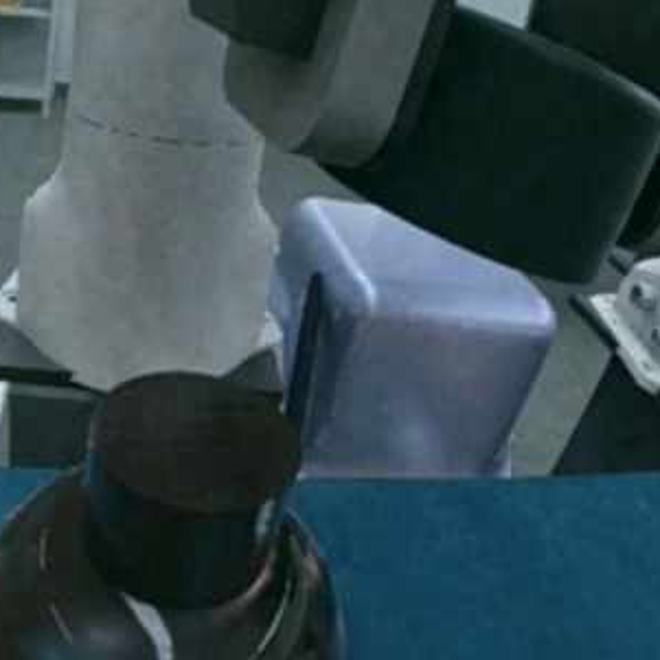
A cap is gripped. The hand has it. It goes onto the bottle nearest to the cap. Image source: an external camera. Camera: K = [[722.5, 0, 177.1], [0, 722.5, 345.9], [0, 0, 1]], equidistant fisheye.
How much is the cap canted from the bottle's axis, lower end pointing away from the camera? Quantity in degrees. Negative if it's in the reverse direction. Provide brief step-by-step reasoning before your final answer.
If it were straight, the cap would be seen about 75° from end-on
It's seen about 79° from end-on
Its rear end leans 79 - 75 = 4° further from the camera, so its lower end points nearer to the camera
=> -4

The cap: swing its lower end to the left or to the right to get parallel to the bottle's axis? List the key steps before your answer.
Lower end at [455, 204]
10 mm back along its center line: [498, 99]
If it were straight, that would be at [487, 96]
The difference has a component of 12.3 px to the right
At about 11.66 px/mm, that's 12.3 / 11.66 = 1.1 mm
Its rear end leans asin(1.1 / 10) = 6° that way, so its lower end points to the left
=> right
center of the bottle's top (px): [198, 433]
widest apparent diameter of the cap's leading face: 319 px
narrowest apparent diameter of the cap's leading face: 64 px
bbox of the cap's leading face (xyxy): [306, 140, 596, 286]
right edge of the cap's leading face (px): [591, 265]

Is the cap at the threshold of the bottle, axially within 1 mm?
no
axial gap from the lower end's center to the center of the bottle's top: 32.7 mm
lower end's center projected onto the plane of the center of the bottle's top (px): [355, 483]
